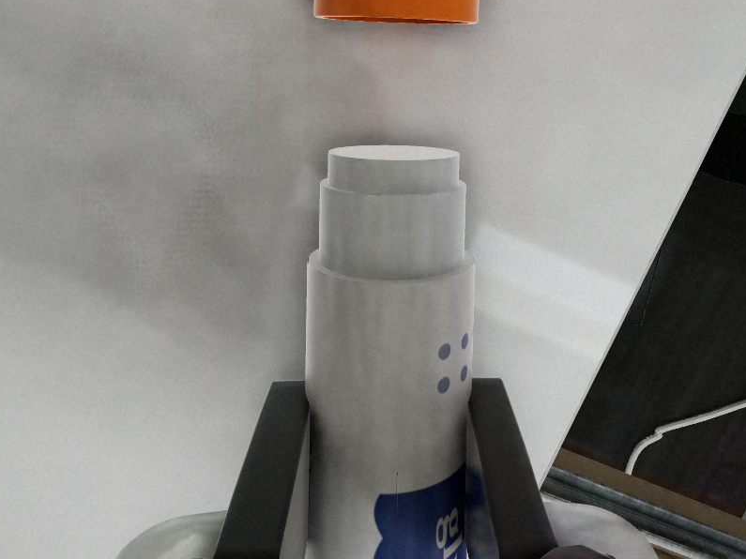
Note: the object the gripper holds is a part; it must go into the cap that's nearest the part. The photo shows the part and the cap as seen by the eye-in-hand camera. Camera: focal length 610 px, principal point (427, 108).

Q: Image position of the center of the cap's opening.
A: (396, 20)
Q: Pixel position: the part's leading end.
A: (394, 151)
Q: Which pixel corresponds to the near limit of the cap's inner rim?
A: (396, 17)
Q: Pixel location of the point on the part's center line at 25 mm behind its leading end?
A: (390, 304)
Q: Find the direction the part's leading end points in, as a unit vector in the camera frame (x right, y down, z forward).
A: [0.02, -1.00, -0.04]
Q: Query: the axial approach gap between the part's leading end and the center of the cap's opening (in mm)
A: 21.3
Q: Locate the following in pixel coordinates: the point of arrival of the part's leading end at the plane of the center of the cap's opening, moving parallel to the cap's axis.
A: (398, 19)
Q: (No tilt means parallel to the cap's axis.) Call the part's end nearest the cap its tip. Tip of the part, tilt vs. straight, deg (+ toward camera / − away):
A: -4°
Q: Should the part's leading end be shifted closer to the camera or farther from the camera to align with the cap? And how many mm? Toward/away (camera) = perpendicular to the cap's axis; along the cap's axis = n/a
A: Unclear from this view: probably between 12.0 mm closer and 10.0 mm farther. A closer look or another angle would help.
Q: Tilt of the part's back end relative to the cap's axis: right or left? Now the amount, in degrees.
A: 1° right
